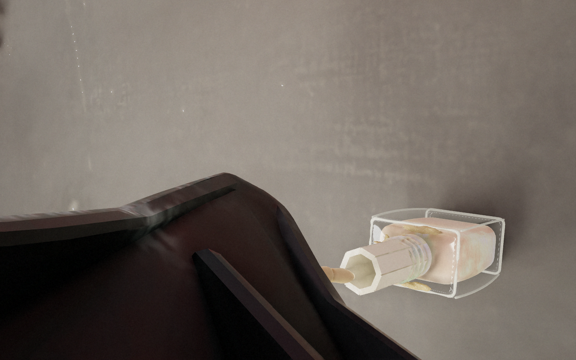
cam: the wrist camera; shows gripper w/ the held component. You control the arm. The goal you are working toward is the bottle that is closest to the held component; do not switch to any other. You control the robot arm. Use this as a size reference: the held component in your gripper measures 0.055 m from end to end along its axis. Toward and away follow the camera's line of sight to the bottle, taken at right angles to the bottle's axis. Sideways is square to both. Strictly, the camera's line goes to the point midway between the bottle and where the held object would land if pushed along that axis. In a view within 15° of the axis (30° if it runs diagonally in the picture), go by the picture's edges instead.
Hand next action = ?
Tilt the held component's back end 9.6 degrees toward the bottom of the picture and 6.1 degrees away from the viewer, pivoting on its leading end. Then guide it straight in.
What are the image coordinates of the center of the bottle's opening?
[360, 271]
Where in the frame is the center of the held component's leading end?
[350, 276]
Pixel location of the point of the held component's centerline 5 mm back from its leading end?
[339, 275]
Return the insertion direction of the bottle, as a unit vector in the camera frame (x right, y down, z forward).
[0.62, -0.03, 0.79]
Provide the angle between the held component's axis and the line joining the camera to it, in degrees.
28.9
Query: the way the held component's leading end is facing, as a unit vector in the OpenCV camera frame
[0.58, 0.16, 0.80]
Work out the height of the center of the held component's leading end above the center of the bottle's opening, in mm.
5.3
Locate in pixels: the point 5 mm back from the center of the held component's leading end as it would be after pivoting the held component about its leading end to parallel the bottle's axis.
[338, 279]
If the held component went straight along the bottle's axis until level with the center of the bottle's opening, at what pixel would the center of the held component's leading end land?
[362, 272]
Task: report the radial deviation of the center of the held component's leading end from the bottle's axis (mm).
0.6
